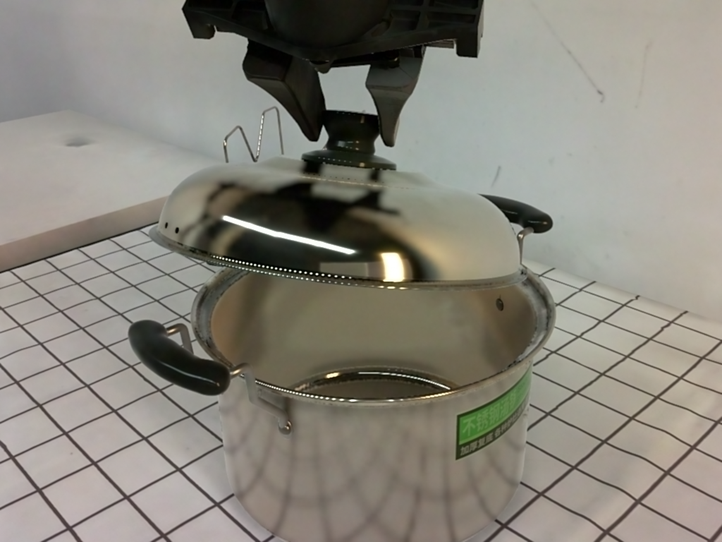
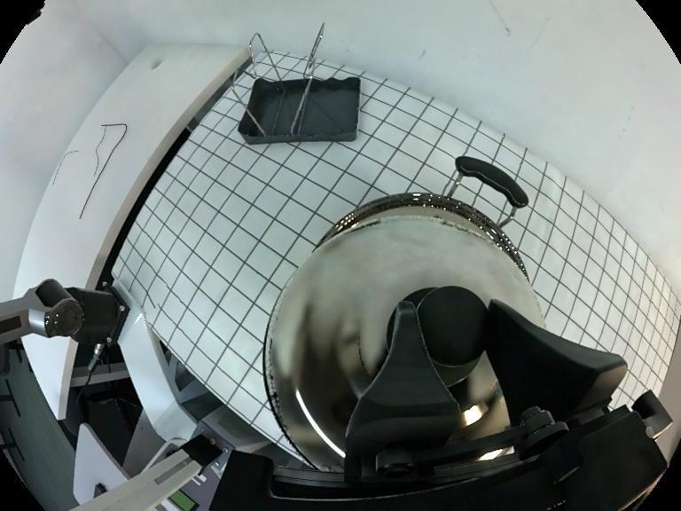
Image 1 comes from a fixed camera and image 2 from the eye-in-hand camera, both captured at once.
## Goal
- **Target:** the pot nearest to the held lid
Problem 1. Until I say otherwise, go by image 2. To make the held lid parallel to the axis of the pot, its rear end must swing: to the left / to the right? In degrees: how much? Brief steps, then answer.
Leading end at [416, 351]
50 mm back along its center line: [438, 338]
If it were straight, that would be at [433, 365]
The difference has a component of 6.1 px to the right
At about 1.84 px/mm, that's 6.1 / 1.84 = 3.3 mm
Its rear end leans asin(3.3 / 50) = 4° that way, so its leading end points to the left
Answer: Left, 4°
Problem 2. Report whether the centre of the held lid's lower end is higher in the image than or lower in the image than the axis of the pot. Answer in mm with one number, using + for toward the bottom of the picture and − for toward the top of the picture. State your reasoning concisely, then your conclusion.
Leading end at [416, 351], pot at [423, 315]
Gap along the axis ≈ 42.0 mm
Pushed straight in, it lands at [408, 343]
Its miss has a component of 27.9 px toward the bottom of the picture
Scale that way ≈ 1.16 px/mm
Offset = 27.9 / 1.16 = 24.1 mm
Answer: 24.1
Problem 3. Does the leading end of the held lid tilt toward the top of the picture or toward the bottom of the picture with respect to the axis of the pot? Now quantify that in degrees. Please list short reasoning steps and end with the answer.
Leading end at [416, 351]
50 mm back along its center line: [438, 338]
If it were straight, that would be at [433, 365]
The difference has a component of 26.0 px toward the top of the picture
At about 1.86 px/mm, that's 26.0 / 1.86 = 14.0 mm
Its rear end leans asin(14.0 / 50) = 16° that way, so its leading end points toward the bottom of the picture
Answer: Down, 16°
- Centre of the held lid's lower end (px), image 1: [340, 248]
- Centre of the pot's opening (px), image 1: [372, 296]
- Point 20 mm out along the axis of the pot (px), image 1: [372, 267]
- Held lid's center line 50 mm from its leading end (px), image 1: [349, 162]
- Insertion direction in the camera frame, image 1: [0.02, 0.90, 0.43]
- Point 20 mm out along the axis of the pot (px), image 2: [428, 315]
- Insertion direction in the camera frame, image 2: [0.11, 0.20, 0.97]
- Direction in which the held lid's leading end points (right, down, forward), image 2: [0.04, 0.47, 0.88]
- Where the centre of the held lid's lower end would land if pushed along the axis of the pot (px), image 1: [342, 311]
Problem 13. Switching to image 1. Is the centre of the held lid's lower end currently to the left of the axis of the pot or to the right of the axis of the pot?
Left
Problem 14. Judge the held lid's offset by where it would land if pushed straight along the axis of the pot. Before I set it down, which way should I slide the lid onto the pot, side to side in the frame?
Right
